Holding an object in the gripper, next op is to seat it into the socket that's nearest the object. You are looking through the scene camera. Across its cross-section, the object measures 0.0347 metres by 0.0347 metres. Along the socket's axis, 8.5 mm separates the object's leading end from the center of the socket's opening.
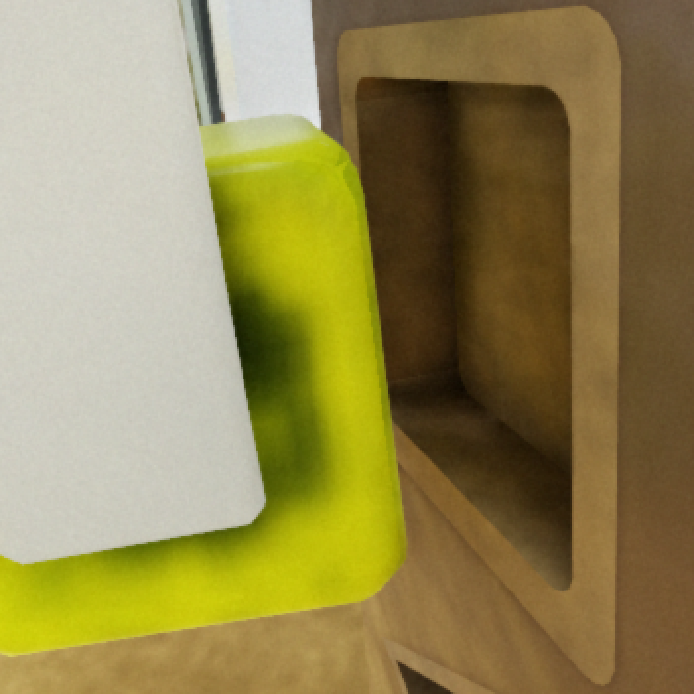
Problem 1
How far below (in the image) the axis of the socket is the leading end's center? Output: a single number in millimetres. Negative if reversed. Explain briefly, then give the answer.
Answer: Leading end at [355, 314], socket at [443, 295]
Gap along the axis ≈ 8.5 mm
Pushed straight in, it lands at [443, 298]
Its miss has a component of 2.6 px toward the bottom of the picture
Scale that way ≈ 11.08 px/mm
Offset = 2.6 / 11.08 = 0.2 mm
=> 0.2
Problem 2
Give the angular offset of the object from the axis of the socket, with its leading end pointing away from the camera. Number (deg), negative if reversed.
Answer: -12
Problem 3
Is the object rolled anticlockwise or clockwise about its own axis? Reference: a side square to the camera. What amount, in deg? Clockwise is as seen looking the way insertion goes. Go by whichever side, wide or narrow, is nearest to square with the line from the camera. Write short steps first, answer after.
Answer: Across its leading end, its midline runs from [330, 122] to [378, 485]
Square to the camera, that would run from [324, 128] to [388, 508]
So it's rolled about 19° clockwise
=> 19 deg clockwise
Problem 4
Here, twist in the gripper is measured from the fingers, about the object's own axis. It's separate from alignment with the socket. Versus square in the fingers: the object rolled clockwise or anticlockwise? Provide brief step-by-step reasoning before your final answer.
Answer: Across its leading end, its midline runs from [330, 122] to [378, 485]
Square in the fingers, that would run from [330, 123] to [376, 482]
So it's rolled about 2° anticlockwise
=> Anticlockwise
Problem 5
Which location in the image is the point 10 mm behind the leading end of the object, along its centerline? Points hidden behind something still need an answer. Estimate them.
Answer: [244, 332]
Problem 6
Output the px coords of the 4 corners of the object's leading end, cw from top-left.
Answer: [310, 110], [362, 143], [419, 602], [351, 410]
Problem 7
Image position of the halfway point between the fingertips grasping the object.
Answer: [154, 419]
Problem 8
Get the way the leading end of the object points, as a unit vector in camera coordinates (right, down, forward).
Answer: [0.99, -0.16, -0.01]
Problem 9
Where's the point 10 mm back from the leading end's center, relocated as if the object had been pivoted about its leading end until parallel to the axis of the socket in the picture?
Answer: [246, 334]
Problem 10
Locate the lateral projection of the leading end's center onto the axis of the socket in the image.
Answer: [355, 311]
